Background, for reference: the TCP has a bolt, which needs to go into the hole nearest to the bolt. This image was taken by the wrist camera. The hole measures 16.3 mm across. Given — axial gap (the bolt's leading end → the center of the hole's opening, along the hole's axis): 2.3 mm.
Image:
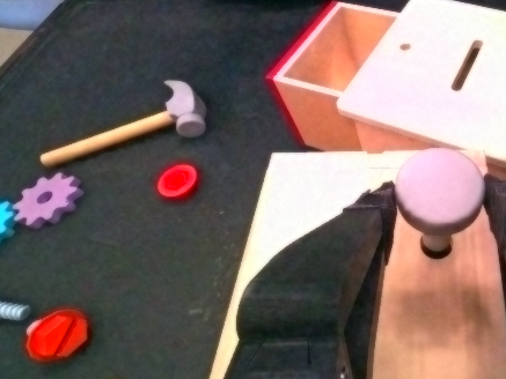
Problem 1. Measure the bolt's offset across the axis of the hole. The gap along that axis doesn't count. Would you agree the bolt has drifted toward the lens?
No
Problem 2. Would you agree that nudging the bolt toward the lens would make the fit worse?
No
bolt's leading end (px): [436, 237]
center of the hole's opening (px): [436, 242]
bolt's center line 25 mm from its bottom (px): [437, 217]
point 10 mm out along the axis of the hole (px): [437, 235]
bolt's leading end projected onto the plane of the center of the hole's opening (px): [436, 239]
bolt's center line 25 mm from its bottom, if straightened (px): [437, 216]
